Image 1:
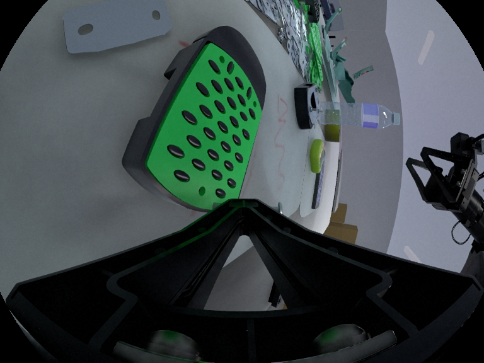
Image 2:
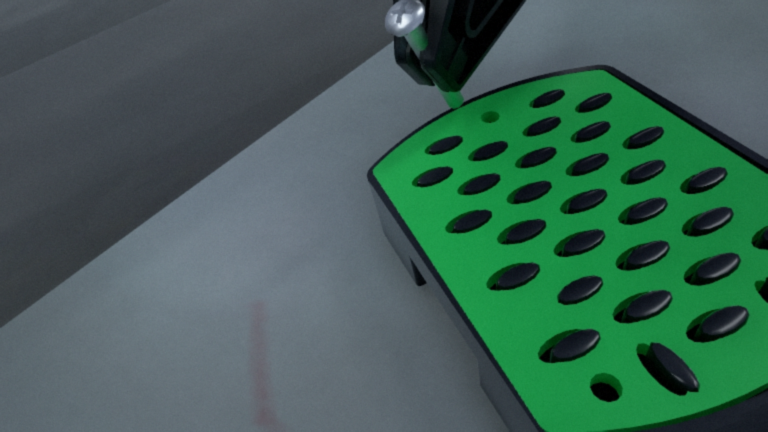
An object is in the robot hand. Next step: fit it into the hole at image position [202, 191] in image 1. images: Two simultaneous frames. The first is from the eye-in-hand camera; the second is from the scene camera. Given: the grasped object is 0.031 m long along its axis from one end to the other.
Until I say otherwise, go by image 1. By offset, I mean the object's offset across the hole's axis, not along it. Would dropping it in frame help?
No
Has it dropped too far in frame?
Yes
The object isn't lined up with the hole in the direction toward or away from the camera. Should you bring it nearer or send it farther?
Nearer
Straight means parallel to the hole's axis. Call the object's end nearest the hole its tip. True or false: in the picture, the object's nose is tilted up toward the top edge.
False
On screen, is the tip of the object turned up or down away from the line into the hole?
down
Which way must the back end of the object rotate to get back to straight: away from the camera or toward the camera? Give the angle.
Toward the camera, 23°
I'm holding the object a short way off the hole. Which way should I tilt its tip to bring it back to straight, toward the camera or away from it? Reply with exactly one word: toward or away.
away
